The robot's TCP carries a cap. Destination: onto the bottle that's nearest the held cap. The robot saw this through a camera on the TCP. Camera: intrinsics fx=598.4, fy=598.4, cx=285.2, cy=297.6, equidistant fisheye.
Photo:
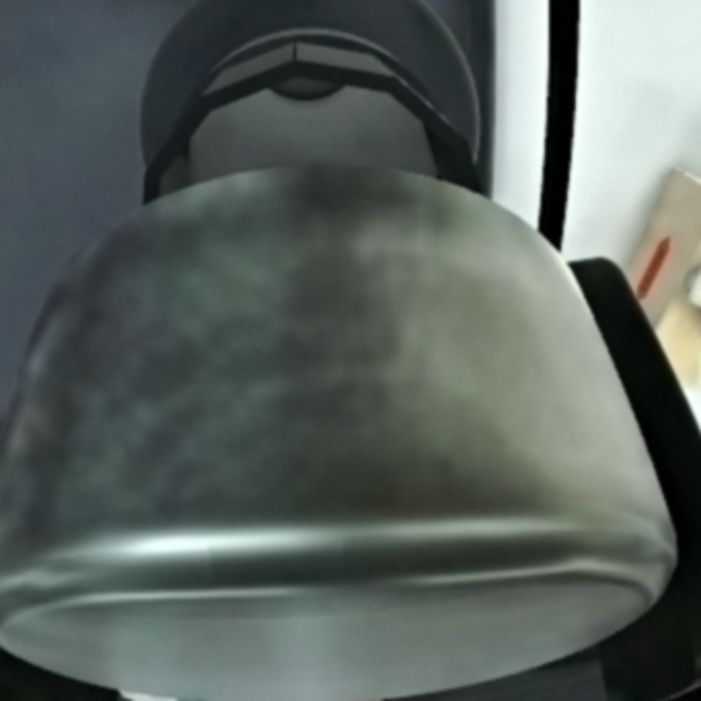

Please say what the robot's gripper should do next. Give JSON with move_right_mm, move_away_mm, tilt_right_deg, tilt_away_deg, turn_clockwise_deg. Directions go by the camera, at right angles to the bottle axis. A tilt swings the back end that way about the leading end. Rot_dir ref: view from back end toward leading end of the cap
{"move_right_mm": 0.7, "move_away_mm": -4.2, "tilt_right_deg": -1, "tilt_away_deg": -16, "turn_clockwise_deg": 0}
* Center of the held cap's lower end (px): [312, 401]
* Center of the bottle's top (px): [313, 241]
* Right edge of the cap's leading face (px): [572, 380]
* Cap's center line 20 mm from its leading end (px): [324, 622]
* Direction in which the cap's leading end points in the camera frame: [-0.02, -0.71, 0.70]
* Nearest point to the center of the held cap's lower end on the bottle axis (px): [319, 363]
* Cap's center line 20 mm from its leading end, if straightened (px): [316, 592]
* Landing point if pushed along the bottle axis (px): [308, 272]
